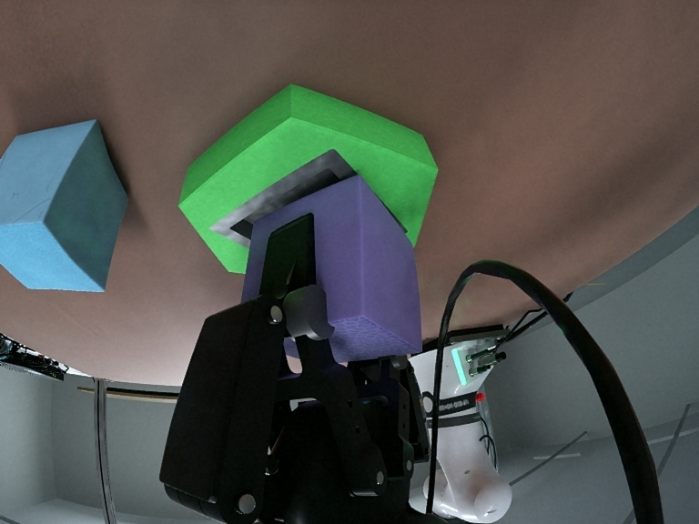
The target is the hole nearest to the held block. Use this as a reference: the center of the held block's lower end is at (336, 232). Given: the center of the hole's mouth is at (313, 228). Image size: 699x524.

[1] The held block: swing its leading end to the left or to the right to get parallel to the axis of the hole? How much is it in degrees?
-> Left, 8°

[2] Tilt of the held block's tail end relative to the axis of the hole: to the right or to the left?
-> Left

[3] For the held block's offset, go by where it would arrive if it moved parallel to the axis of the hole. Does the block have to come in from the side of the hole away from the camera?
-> No

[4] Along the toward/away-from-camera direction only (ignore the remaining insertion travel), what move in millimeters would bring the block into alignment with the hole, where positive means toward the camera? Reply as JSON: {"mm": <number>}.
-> {"mm": -4}

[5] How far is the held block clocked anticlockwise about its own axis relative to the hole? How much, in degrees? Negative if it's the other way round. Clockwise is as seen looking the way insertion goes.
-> -1

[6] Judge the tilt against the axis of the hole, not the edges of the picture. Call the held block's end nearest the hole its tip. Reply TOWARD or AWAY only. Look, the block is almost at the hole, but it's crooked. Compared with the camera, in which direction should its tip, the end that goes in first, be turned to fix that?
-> TOWARD
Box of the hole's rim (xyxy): [228, 167, 391, 268]
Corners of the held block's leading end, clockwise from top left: (253, 220), (359, 172), (413, 244), (322, 270)
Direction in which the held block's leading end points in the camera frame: [0.00, -0.87, 0.50]
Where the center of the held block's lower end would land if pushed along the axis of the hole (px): (335, 222)
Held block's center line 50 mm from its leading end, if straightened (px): (350, 326)
